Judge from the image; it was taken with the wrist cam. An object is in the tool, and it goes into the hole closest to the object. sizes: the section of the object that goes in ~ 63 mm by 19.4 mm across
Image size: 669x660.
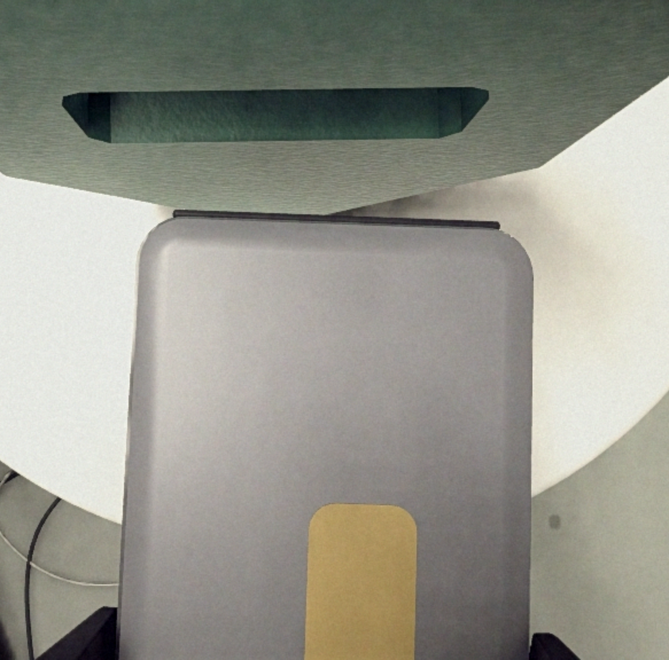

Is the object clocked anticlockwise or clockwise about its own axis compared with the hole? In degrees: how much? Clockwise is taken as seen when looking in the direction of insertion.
0.7° anticlockwise
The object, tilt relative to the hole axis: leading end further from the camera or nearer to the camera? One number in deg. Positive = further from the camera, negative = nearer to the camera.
1.9
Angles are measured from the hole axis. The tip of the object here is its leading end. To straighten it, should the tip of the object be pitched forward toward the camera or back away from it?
The tip should be pitched forward toward the camera.
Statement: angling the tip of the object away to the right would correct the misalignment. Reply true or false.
false
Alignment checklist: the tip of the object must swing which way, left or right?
left
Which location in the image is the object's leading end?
(333,224)
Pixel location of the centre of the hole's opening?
(276,118)
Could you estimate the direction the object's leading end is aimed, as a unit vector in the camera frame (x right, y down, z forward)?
[0.04, -1.00, 0.07]
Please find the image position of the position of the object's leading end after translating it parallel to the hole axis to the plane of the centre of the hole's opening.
(330,115)
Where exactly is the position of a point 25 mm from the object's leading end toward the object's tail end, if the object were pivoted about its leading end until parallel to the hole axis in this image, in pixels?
(337,373)
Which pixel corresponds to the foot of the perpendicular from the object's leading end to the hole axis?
(278,226)
